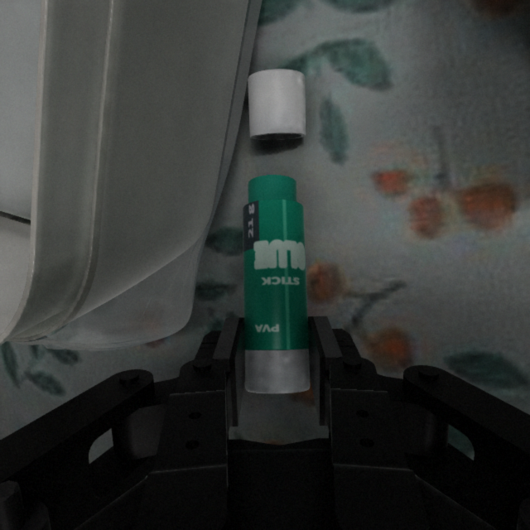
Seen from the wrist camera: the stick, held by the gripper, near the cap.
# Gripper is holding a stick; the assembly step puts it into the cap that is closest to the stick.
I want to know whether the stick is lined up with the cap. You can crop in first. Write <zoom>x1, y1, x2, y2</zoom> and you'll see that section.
<zoom>130, 40, 420, 330</zoom>
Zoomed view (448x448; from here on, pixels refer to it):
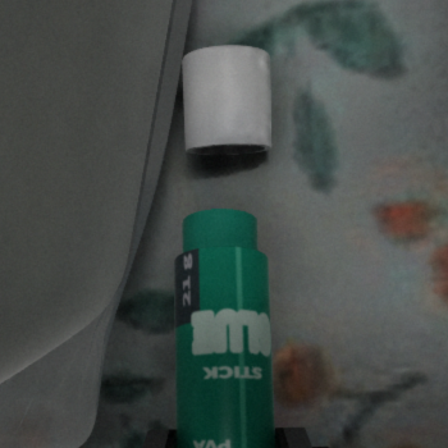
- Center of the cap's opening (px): [228, 149]
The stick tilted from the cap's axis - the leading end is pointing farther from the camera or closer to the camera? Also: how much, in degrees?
Farther, 20°
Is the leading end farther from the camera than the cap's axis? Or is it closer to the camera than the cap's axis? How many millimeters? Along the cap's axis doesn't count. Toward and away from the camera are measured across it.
Hard to tell from this view: probably between 22 mm closer and 9 mm closer. I'd look again from closer, or from another side.
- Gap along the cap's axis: 20 mm
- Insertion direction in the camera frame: [-0.03, -0.98, -0.18]
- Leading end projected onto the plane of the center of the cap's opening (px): [217, 140]
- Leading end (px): [219, 222]
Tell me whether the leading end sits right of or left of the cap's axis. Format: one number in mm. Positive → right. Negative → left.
-3
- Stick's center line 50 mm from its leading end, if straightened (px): [225, 410]
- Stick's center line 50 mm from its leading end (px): [224, 417]
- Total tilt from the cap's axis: 20°
